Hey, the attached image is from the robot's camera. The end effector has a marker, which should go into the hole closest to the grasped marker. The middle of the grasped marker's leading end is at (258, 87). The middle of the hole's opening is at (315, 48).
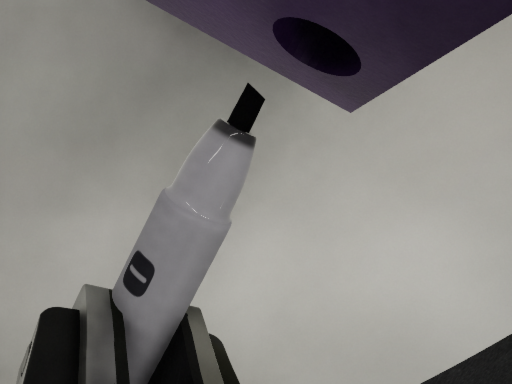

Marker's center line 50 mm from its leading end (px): (152, 295)
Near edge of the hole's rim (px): (328, 29)
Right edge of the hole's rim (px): (358, 72)
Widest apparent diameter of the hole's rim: 98 px
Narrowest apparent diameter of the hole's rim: 42 px
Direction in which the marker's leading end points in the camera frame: [0.46, -0.86, -0.21]
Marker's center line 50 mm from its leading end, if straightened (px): (136, 319)
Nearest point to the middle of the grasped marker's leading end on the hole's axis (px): (296, 86)
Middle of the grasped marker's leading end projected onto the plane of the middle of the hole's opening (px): (274, 55)

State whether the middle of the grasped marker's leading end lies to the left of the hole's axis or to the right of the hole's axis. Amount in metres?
Left, 0.0060 m

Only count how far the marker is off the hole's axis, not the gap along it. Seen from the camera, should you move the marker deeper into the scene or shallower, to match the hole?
Shallower

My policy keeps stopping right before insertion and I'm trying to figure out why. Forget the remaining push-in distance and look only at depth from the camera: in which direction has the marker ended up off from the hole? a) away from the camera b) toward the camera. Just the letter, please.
a

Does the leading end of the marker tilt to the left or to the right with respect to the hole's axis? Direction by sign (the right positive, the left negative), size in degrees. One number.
0

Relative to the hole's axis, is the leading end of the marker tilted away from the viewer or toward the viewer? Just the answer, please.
Toward
